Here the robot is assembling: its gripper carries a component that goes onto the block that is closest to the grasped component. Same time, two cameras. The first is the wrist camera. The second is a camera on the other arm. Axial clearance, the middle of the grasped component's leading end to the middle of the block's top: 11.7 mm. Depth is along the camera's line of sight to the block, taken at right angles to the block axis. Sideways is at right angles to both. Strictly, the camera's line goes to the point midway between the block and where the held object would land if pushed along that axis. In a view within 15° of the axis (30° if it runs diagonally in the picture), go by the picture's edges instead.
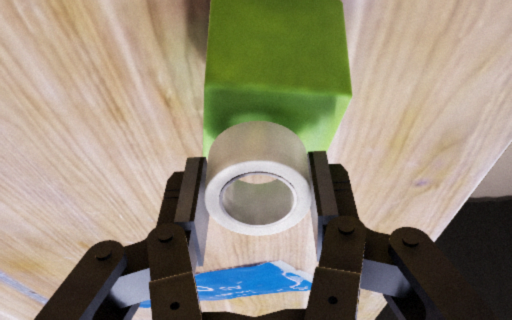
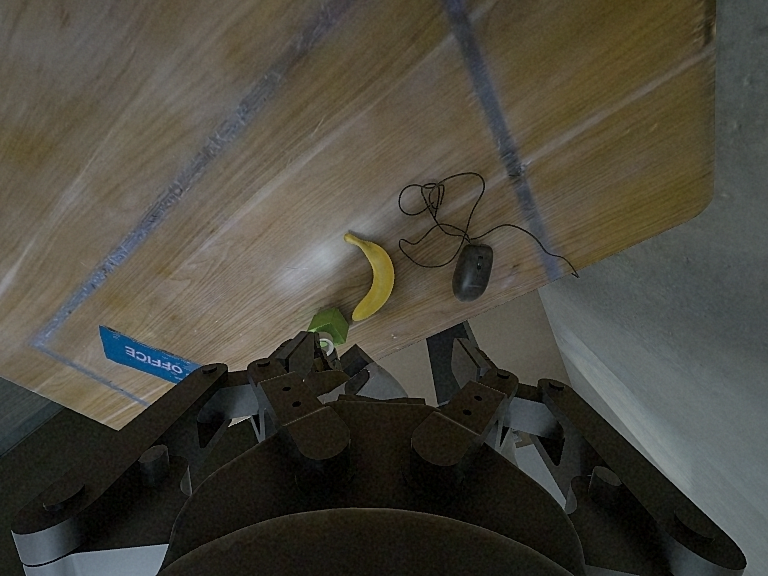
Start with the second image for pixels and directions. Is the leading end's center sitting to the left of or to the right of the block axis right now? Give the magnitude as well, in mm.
5.7 mm left
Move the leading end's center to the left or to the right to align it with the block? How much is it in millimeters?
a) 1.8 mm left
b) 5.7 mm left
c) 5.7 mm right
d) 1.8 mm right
c
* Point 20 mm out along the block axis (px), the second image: [323, 345]
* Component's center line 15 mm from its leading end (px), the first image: [257, 185]
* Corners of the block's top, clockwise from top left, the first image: [203, 85], [354, 97], [321, 166], [202, 159]
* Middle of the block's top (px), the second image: [326, 337]
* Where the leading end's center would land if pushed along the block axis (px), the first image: [257, 135]
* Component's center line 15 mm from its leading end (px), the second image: [322, 345]
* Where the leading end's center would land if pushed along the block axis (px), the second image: [323, 336]
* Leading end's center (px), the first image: [257, 159]
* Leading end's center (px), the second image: [321, 340]
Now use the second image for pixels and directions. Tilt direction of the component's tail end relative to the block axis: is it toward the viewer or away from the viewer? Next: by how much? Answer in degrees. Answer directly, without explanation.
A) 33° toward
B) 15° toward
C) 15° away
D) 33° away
B
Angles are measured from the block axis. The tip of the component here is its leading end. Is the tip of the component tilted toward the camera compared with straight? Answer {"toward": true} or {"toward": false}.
{"toward": false}
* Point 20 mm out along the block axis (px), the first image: [270, 175]
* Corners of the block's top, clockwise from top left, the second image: [305, 331], [330, 322], [345, 343], [321, 351]
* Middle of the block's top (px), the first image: [270, 131]
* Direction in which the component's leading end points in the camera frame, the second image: [-0.27, -0.36, 0.89]
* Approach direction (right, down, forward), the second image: [0.03, -0.52, 0.85]
